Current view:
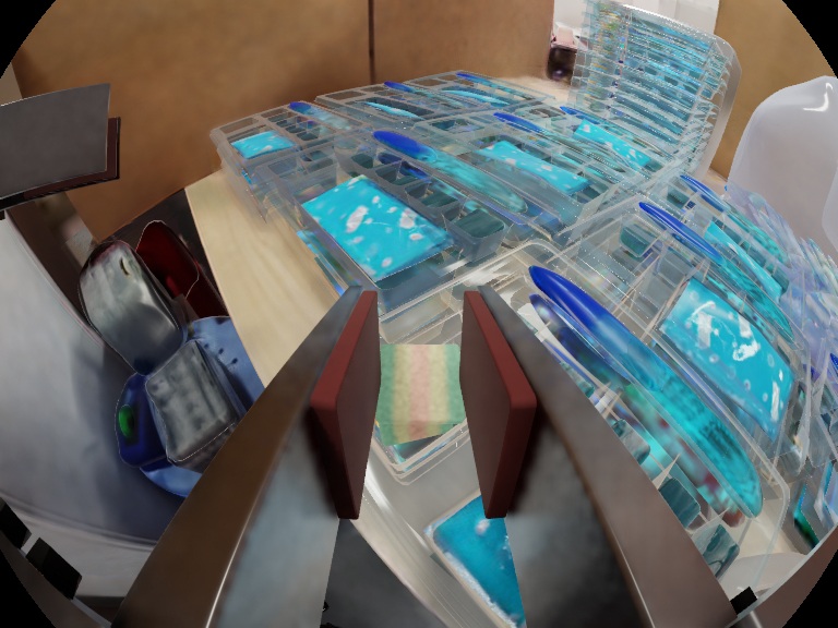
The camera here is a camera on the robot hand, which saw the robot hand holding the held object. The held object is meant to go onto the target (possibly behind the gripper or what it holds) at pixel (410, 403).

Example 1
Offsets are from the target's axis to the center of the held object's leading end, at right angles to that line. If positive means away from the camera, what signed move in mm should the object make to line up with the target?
+1.9 mm

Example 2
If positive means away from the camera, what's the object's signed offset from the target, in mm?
-1.9 mm

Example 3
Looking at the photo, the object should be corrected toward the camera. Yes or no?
No

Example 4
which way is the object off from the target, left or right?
right

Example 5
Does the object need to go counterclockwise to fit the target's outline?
Yes

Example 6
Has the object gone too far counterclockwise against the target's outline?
No
